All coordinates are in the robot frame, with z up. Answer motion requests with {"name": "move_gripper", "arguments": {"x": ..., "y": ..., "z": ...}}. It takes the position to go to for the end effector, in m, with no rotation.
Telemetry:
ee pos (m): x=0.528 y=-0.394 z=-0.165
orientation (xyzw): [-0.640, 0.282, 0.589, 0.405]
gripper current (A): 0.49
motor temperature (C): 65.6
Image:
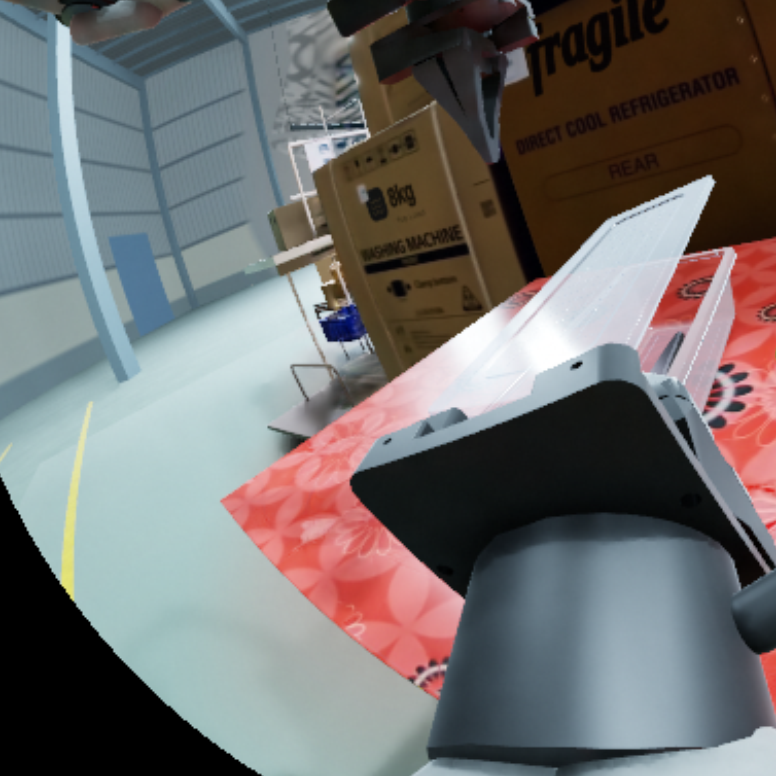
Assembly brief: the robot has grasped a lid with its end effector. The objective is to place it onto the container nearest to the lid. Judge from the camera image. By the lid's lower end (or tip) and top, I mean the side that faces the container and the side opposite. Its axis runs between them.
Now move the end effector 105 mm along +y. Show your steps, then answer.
Now at x=0.528 y=-0.394 z=-0.165
Move by x=0.000 y=0.105 z=0.000
x: 0.528 + 0.000 = 0.528
y: -0.394 + 0.105 = -0.289
z: -0.165 + 0.000 = -0.165
Answer: {"name": "move_gripper", "arguments": {"x": 0.528, "y": -0.289, "z": -0.165}}
